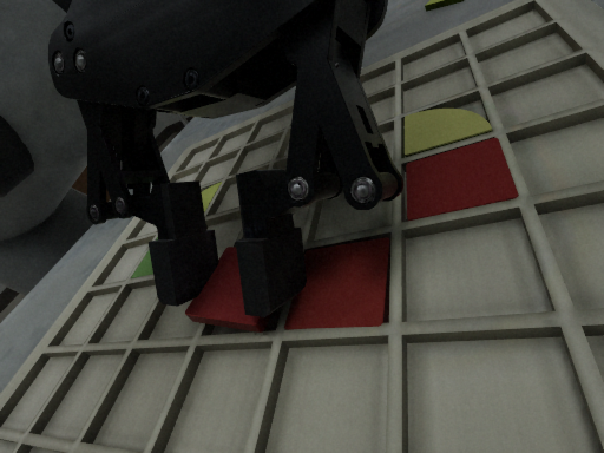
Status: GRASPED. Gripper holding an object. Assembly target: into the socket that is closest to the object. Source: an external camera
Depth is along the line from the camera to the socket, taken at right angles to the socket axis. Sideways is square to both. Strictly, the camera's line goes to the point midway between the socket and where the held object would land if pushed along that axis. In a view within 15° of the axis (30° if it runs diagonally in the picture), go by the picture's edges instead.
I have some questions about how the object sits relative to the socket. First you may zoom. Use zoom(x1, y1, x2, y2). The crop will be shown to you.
zoom(180, 230, 330, 380)
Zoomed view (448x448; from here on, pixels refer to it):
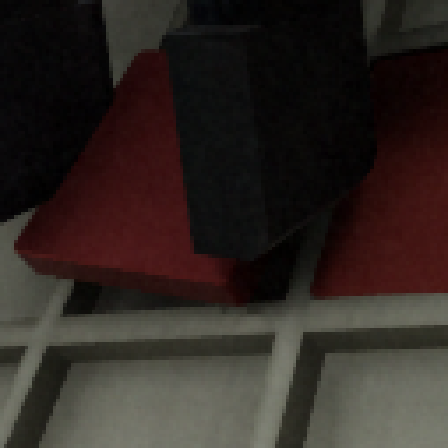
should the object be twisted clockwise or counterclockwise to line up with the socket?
counterclockwise
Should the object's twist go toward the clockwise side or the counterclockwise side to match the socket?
counterclockwise
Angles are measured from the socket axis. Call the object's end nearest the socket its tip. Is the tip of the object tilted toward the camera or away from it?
away
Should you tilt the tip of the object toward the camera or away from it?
toward
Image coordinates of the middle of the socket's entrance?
(208, 185)
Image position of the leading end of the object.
(194, 173)
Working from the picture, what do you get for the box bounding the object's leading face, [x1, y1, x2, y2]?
[30, 72, 352, 308]
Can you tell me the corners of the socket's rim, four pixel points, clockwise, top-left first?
(151, 100), (350, 60), (286, 301), (58, 318)
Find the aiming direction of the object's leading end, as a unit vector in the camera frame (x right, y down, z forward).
[0.36, 0.71, 0.60]
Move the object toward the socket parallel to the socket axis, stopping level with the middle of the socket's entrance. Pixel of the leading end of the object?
(207, 186)
